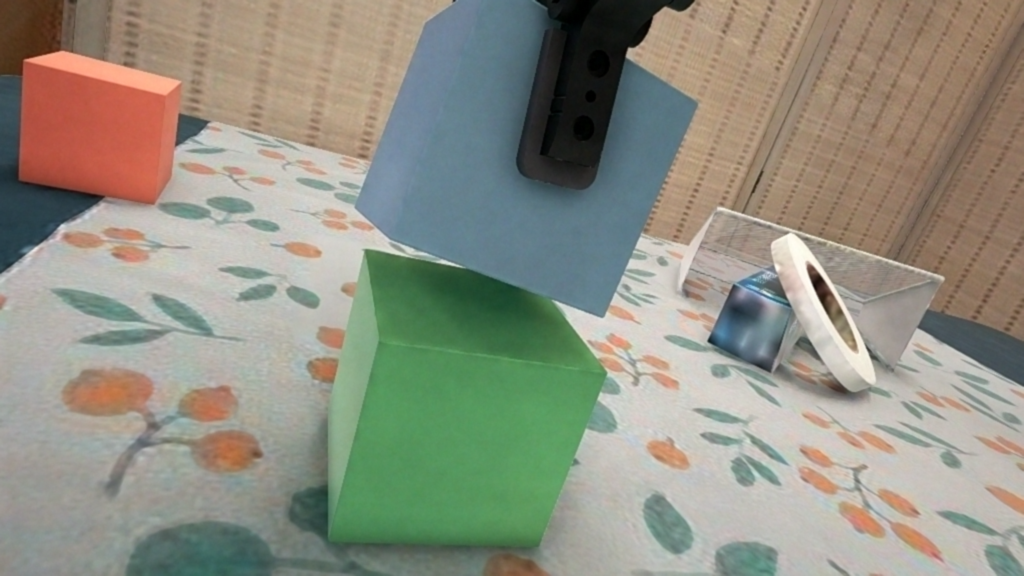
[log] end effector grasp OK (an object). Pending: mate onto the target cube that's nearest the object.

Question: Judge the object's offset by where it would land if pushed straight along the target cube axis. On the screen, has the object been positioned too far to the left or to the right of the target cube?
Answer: It has been positioned too far to the left.

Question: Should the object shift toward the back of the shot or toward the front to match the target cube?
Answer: Toward the front

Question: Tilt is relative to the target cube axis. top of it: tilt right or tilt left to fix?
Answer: left

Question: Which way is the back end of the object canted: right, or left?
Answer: It's canted right.

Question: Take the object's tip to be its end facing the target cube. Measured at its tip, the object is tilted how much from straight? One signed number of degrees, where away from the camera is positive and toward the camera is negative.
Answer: -13°

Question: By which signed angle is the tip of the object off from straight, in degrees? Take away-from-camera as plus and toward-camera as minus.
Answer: -13°

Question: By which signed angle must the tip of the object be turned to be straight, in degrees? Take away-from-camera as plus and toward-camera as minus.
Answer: +13°
